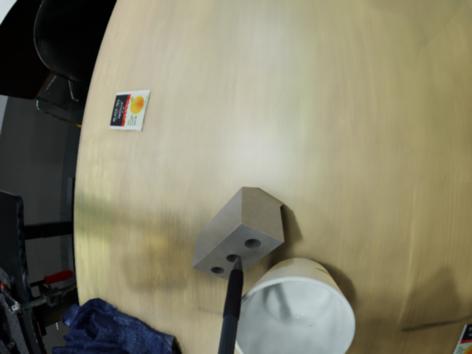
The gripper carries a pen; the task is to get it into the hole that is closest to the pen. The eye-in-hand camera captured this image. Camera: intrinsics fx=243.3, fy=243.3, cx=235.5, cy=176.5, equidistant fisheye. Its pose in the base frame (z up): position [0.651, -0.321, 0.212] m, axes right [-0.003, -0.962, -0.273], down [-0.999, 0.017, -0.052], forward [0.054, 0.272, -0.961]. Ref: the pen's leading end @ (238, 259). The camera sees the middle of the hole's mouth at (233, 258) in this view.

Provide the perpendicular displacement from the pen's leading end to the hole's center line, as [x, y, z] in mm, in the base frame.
[-0.8, 4.2, 0.2]

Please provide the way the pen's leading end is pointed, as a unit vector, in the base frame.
[0.55, 0.12, -0.83]

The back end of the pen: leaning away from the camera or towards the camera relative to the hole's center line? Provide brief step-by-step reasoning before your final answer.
If it were straight, the pen would be seen about 58° from end-on
It's seen about 50° from end-on
Its back end leans 58 - 50 = 8° towards the camera, so its leading end points away from the camera
Answer: Towards

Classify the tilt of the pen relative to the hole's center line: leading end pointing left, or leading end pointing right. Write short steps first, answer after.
Leading end at (238, 259)
50 mm back along its center line: (231, 314)
If it were straight, that would be at (236, 319)
The difference has a component of 6.0 px left
At about 1.51 px/mm, that's 6.0 / 1.51 = 4.0 mm
Its back end leans asin(4.0 / 50) = 5° that way, so its leading end points right
Answer: Right

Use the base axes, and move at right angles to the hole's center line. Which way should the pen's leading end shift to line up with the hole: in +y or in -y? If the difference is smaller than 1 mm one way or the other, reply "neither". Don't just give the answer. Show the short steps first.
Move right ≈ -4.1 mm, along [-0.04, -0.96, -0.26]
Move away from the camera ≈ 1.4 mm, along [-0.74, 0.20, -0.64]
y: -4.1 × -0.96 + 1.4 × 0.2 = 4.2 mm
Answer: +y

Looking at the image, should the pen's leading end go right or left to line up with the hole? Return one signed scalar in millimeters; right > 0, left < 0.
-4.1
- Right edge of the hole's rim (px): (241, 258)
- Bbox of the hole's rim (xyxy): [226, 254, 241, 262]
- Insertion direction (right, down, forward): [0.03, -0.63, 0.78]
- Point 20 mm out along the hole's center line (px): (232, 280)
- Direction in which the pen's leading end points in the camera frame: [0.11, -0.51, 0.86]
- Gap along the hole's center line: 1.3 mm
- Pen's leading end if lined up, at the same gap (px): (233, 259)
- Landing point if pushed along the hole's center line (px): (238, 257)
